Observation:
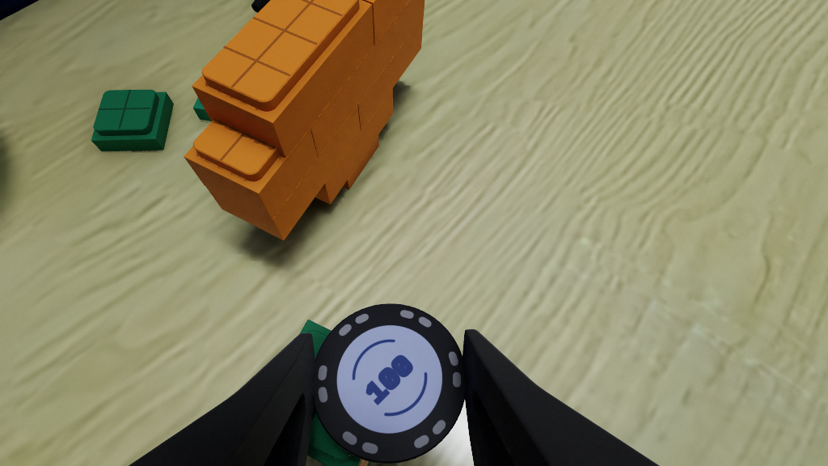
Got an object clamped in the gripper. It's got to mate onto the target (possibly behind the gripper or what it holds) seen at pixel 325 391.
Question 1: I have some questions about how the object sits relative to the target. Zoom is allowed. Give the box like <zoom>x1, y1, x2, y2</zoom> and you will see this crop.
<zoom>230, 86, 610, 466</zoom>
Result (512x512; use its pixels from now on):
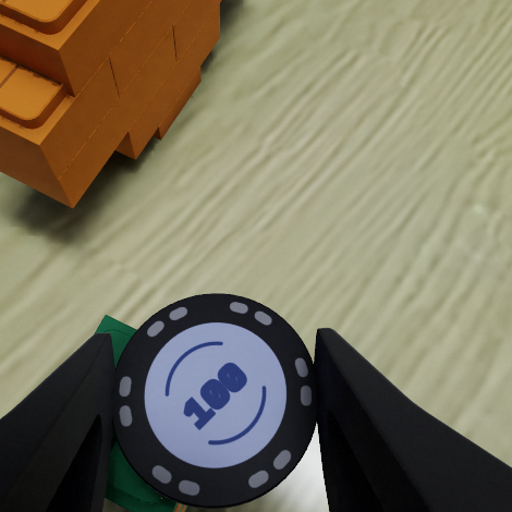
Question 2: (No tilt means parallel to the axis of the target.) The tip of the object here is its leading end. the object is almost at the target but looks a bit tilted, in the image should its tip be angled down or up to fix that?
its tip should be angled up.
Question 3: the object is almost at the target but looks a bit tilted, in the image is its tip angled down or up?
its tip is angled down.
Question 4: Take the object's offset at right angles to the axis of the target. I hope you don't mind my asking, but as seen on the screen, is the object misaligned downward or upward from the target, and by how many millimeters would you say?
Upward, 3 mm
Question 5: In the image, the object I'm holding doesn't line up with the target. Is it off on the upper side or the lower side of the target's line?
upper
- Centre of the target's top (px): (129, 411)
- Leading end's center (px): (215, 394)
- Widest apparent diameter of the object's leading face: 211 px
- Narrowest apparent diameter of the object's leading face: 203 px
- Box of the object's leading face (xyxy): [112, 298, 316, 509]
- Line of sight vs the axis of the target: 10.4 degrees
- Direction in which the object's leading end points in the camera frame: [-0.04, 0.50, 0.86]
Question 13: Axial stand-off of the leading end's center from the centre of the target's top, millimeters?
Hard to tell from nearly end-on: probably 0 to 10 mm. A look from the side would settle it.
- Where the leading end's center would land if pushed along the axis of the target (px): (215, 397)
